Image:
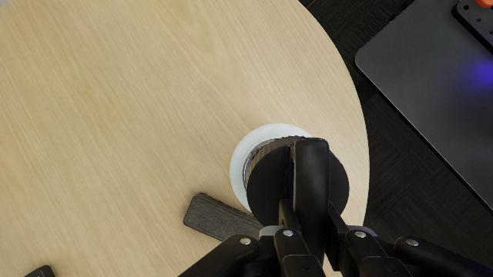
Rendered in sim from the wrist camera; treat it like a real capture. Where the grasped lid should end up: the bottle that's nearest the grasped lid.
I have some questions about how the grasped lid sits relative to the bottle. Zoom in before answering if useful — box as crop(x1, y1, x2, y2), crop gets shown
crop(220, 110, 380, 270)
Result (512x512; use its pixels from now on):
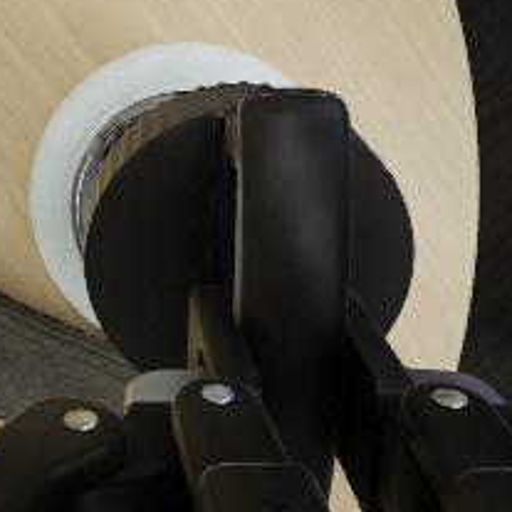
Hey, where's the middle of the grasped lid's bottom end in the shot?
[234, 223]
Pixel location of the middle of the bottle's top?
[187, 210]
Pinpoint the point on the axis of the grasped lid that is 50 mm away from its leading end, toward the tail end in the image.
[274, 340]
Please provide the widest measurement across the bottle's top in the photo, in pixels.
234 px
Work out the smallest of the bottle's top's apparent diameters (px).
228 px
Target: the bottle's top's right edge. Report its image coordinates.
[306, 211]
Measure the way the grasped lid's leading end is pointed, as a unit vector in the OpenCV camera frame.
[0.02, -0.27, 0.96]
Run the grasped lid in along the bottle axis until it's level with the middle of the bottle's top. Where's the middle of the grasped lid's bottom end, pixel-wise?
[230, 215]
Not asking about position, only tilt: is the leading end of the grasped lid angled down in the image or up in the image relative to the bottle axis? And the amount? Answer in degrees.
up, 17.8 deg
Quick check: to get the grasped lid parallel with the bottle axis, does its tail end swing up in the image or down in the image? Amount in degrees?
up, 17.8 deg
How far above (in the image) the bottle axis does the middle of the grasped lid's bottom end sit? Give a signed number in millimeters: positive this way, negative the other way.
-1.1
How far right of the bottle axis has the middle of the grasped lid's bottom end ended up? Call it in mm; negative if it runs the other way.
+10.6
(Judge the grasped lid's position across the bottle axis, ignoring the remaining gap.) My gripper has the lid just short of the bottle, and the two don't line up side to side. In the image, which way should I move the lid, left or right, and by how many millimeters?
Left, 10.6 mm
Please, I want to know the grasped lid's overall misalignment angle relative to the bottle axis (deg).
18.4 deg
